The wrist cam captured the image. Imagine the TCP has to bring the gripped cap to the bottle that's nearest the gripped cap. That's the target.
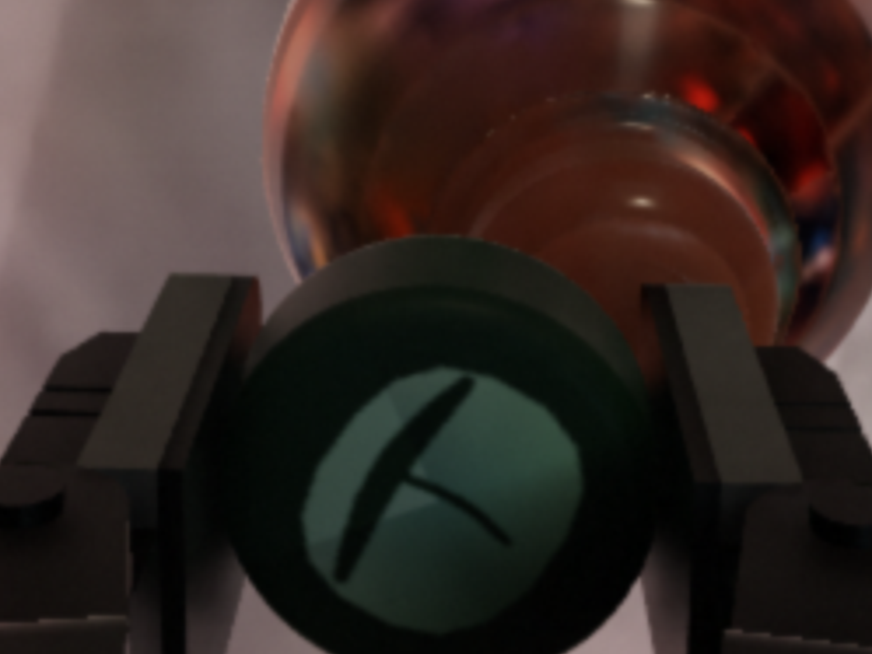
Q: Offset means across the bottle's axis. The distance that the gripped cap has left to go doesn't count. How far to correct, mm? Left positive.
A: -14.2 mm
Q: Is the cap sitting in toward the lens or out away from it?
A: out
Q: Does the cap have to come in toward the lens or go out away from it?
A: in
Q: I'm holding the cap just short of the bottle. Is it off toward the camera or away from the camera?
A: It's off away from the camera.
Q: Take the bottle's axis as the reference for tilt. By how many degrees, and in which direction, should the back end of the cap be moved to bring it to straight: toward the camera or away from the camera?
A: 4°, away from the camera
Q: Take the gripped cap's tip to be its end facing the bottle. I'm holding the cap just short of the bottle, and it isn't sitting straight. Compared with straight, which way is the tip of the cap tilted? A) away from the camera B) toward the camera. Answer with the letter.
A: A
